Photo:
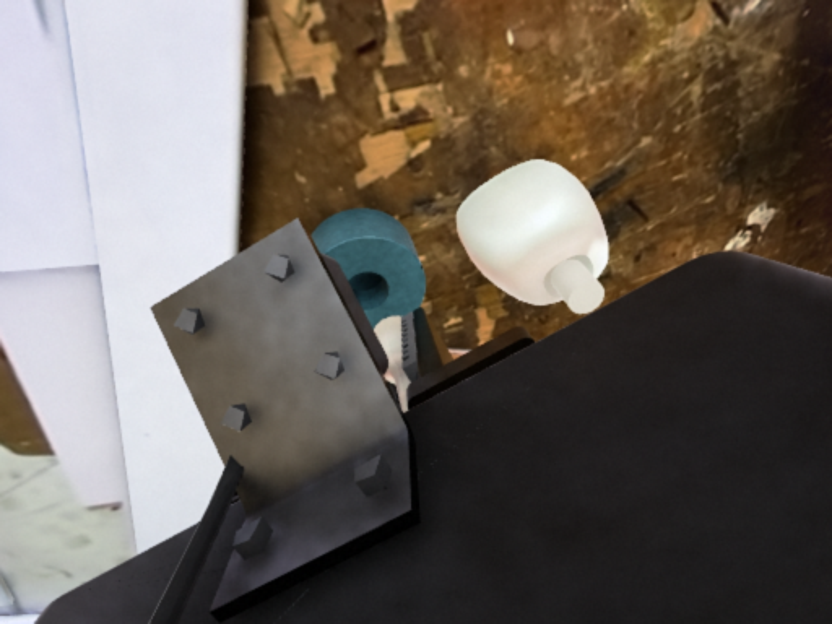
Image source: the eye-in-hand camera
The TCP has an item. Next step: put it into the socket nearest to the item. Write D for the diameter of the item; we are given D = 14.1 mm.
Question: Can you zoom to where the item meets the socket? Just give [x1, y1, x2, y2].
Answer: [310, 180, 510, 380]
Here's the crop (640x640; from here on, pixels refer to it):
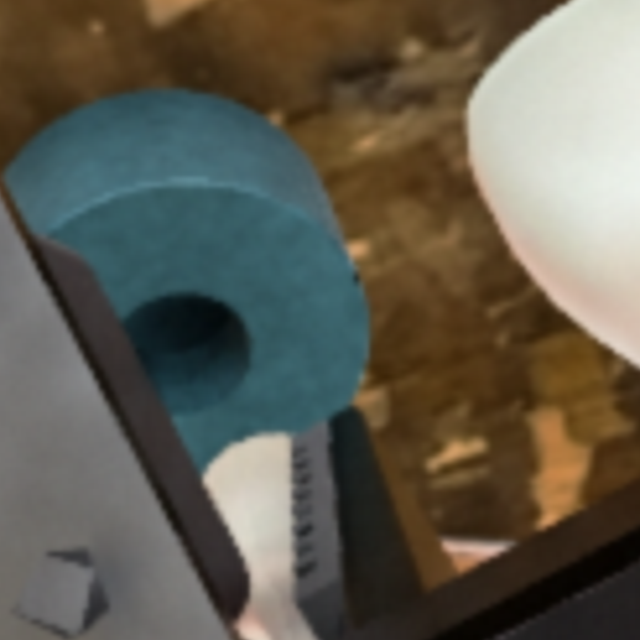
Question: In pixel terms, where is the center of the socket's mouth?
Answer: (180, 355)
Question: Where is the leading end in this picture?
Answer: (269, 492)
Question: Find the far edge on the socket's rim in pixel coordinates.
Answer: (194, 413)
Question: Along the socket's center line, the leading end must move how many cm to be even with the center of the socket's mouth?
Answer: 2.87 cm
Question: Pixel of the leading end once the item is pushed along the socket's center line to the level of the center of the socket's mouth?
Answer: (231, 340)
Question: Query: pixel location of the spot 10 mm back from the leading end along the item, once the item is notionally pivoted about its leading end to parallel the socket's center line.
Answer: (284, 555)
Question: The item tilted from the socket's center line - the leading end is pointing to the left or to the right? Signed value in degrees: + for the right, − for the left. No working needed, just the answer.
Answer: 0.5
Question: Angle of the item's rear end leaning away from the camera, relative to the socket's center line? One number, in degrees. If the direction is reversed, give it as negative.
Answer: -1.0
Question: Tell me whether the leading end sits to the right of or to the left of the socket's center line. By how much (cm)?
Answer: 0.59 cm right
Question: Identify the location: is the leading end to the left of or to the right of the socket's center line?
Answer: Right
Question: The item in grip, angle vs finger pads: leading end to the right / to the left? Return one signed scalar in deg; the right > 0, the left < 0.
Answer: 0.9
